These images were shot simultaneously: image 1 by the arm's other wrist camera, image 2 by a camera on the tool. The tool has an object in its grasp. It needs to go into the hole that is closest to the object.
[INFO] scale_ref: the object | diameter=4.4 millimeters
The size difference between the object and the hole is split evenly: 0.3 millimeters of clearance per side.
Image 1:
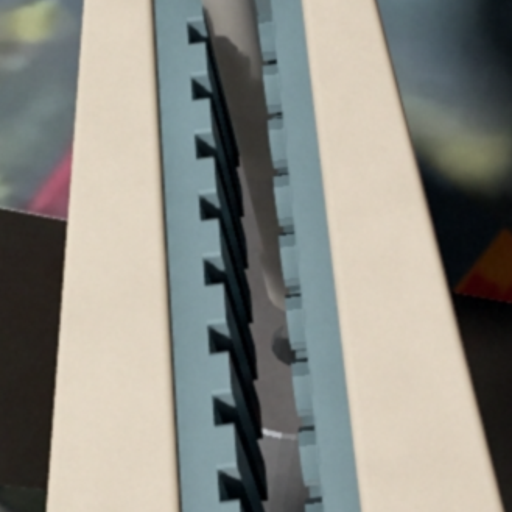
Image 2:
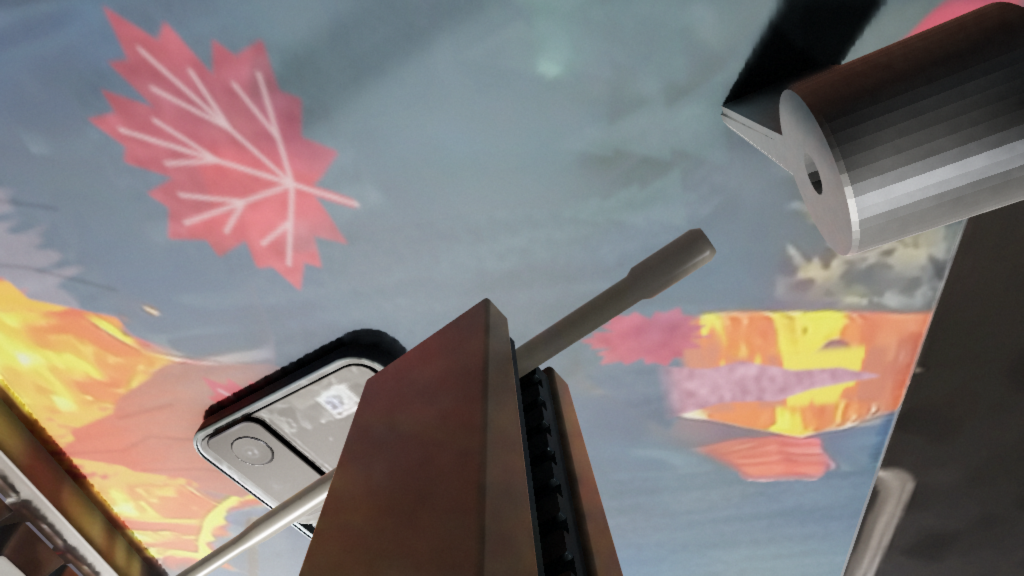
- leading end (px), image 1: [293, 293]
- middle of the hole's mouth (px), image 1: [296, 344]
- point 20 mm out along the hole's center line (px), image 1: [317, 216]
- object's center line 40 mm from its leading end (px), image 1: [236, 37]
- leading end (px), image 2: [708, 239]
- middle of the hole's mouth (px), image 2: [812, 173]
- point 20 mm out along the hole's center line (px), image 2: [640, 237]
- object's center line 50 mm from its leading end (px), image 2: [384, 449]
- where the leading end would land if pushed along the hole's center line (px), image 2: [826, 197]
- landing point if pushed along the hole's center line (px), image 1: [282, 372]

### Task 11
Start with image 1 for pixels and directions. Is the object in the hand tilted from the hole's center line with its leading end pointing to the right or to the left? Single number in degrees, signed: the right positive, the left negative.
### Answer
9

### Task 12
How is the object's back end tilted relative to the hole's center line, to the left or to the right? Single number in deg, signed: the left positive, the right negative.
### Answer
9

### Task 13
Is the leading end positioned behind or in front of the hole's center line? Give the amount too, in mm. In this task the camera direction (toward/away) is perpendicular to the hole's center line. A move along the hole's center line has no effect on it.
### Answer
in front, 3.3 mm

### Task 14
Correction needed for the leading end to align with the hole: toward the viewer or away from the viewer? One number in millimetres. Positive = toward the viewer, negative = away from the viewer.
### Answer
-3.3

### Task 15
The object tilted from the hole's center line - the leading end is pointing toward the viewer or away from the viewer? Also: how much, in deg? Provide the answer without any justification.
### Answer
away, 11 degrees

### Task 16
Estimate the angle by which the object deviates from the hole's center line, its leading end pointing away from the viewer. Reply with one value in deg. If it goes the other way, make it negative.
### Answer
11

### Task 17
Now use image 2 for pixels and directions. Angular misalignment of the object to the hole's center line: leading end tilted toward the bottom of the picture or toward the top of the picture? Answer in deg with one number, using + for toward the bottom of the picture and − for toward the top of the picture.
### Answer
-14

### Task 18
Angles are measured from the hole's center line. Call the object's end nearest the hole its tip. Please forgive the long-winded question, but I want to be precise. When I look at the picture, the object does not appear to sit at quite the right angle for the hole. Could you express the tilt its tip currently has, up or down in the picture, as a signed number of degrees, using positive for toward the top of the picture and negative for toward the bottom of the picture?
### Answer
+14°
